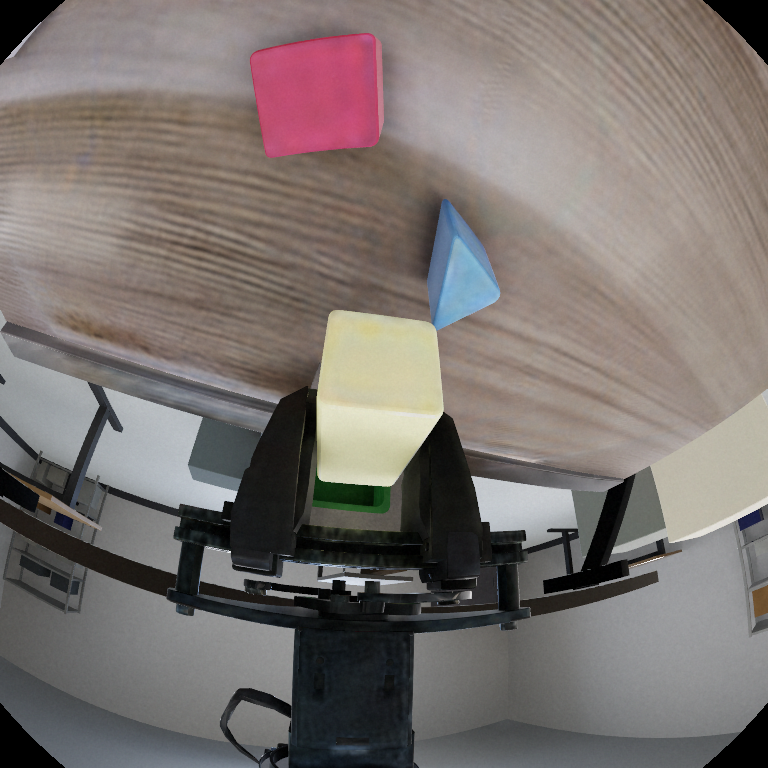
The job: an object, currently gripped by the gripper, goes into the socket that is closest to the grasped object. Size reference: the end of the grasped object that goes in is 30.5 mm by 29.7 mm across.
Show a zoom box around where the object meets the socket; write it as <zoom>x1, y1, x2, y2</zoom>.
<zoom>200, 310, 480, 590</zoom>
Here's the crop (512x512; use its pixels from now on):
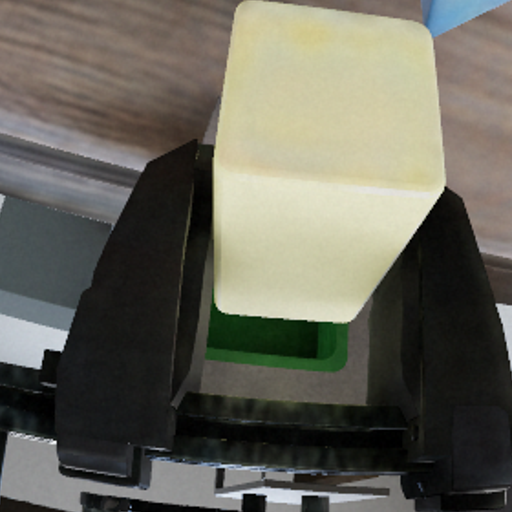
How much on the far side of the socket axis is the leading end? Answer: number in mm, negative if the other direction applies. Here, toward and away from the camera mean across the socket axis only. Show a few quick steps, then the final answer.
Leading end at x=288, y=253, socket at x=269, y=287
Gap along the axis ≈ 21.6 mm
Pushed straight in, it lands at x=278, y=290
Its miss has a component of 0.4 px towards the camera
Scale that way ≈ 3.73 px/mm
Offset = 0.4 / 3.73 = 0.1 mm
=> -0.1
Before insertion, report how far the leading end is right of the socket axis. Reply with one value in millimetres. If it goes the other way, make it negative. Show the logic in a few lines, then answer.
Leading end at x=288, y=253, socket at x=269, y=287
Gap along the axis ≈ 21.6 mm
Pushed straight in, it lands at x=278, y=290
Its miss has a component of 8.8 px right
Scale that way ≈ 4.09 px/mm
Offset = 8.8 / 4.09 = 2.2 mm
=> +2.2
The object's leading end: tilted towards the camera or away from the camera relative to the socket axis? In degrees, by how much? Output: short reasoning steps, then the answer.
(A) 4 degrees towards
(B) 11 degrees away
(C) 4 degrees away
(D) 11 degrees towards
Leading end at x=288, y=253
50 mm back along its center line: x=325, y=128
If it were straight, that would be at x=329, y=108
The difference has a component of 20.4 px towards the camera
At about 5.27 px/mm, that's 20.4 / 5.27 = 3.9 mm
Its back end leans asin(3.9 / 50) = 4° that way, so its leading end points away from the camera
=> C
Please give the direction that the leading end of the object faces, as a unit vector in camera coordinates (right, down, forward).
[-0.17, 0.52, 0.83]
